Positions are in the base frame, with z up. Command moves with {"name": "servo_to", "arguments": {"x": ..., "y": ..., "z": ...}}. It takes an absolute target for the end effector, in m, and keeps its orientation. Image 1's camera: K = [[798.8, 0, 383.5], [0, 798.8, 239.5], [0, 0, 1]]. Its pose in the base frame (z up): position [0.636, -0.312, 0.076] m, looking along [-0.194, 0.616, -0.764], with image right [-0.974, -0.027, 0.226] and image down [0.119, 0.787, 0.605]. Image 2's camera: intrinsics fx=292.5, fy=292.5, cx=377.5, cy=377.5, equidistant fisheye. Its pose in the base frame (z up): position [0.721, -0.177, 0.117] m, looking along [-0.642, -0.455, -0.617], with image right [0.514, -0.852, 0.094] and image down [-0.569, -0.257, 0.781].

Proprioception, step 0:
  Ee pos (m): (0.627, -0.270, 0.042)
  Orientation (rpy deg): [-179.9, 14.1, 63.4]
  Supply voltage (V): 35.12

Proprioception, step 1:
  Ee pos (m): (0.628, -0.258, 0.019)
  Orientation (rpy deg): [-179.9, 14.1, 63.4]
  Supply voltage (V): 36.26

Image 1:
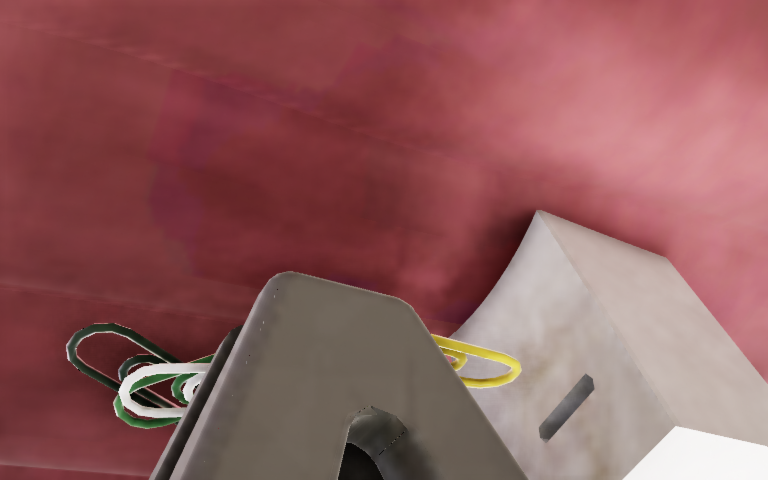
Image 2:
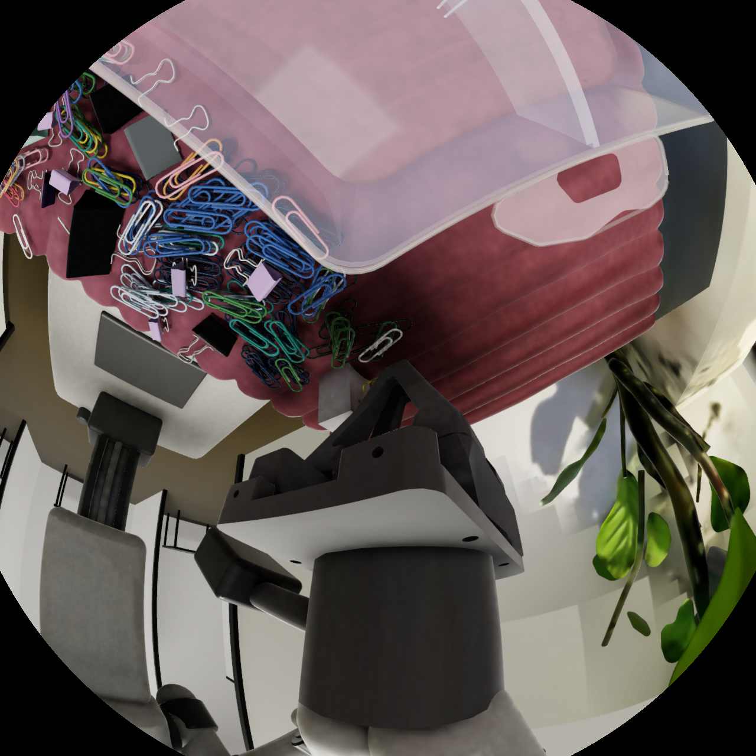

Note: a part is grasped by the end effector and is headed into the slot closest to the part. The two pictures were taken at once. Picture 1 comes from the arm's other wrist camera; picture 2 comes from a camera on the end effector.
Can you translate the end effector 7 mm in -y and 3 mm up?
{"name": "servo_to", "arguments": {"x": 0.628, "y": -0.265, "z": 0.022}}
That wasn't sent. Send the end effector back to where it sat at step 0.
{"name": "servo_to", "arguments": {"x": 0.627, "y": -0.270, "z": 0.042}}
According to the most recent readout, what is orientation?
[-179.9, 14.1, 63.4]
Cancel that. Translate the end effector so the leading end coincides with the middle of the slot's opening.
{"name": "servo_to", "arguments": {"x": 0.625, "y": -0.259, "z": 0.025}}
